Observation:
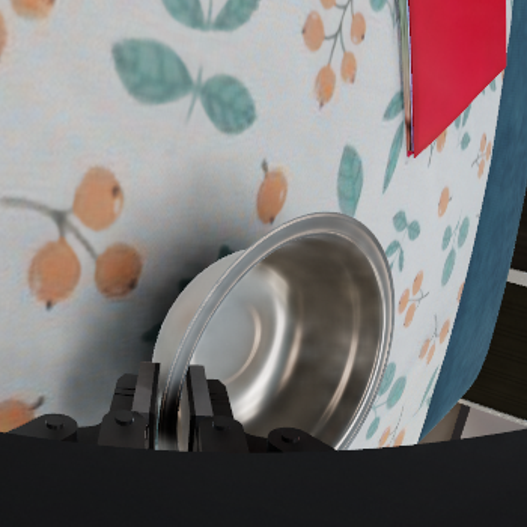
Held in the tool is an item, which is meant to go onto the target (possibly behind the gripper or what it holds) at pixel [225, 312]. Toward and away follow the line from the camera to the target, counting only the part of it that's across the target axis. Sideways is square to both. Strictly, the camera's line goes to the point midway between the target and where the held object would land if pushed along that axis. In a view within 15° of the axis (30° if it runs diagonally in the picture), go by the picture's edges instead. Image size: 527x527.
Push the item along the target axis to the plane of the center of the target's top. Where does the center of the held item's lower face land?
x=212, y=337
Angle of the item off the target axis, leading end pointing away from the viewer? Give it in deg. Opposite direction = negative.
7
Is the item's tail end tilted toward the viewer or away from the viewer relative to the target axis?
toward
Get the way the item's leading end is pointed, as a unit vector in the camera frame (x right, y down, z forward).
[-0.71, -0.08, 0.70]
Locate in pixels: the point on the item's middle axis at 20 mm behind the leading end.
x=255, y=359
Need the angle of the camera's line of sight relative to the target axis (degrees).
53
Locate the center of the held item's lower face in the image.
x=223, y=343
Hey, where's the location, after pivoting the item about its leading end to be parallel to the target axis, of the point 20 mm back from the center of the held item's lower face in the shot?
x=258, y=361
